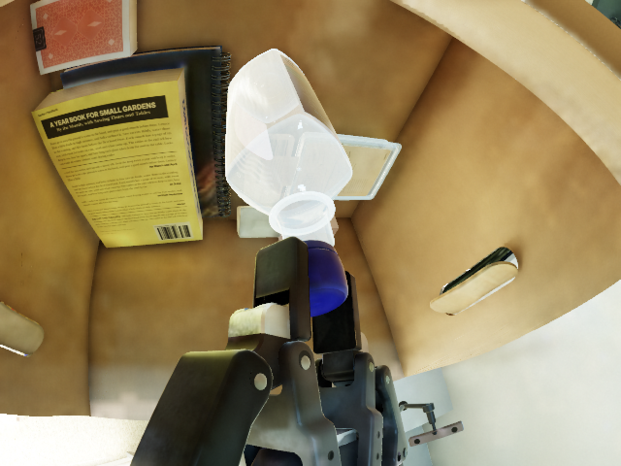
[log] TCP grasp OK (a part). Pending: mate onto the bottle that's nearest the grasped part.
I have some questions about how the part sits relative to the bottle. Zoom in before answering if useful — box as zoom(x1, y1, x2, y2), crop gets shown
zoom(240, 210, 350, 320)
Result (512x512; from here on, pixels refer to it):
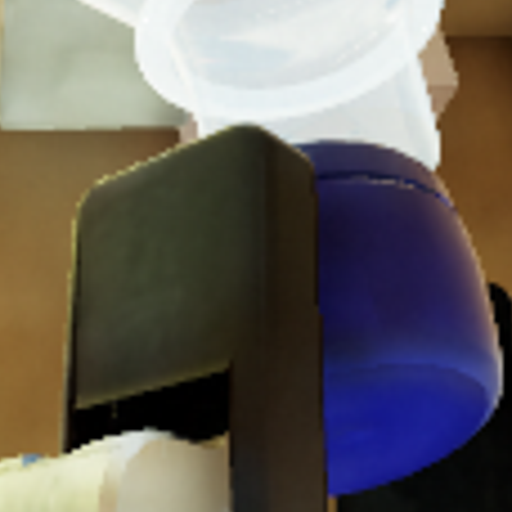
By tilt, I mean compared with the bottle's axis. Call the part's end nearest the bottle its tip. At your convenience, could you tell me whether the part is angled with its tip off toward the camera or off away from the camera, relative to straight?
Away
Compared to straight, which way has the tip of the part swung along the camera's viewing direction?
Away from the camera
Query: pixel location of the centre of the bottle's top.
(329, 174)
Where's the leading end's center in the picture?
(297, 235)
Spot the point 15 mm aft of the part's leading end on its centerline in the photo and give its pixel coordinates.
(331, 369)
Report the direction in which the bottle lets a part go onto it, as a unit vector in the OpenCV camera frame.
[-0.22, -0.81, 0.54]
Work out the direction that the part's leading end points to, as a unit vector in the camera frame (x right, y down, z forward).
[-0.21, -0.74, 0.64]
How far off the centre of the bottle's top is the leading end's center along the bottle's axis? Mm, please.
5.3 mm
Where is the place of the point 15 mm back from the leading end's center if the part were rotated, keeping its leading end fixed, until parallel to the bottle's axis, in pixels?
(331, 377)
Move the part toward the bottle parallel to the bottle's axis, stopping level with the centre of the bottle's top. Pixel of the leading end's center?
(286, 189)
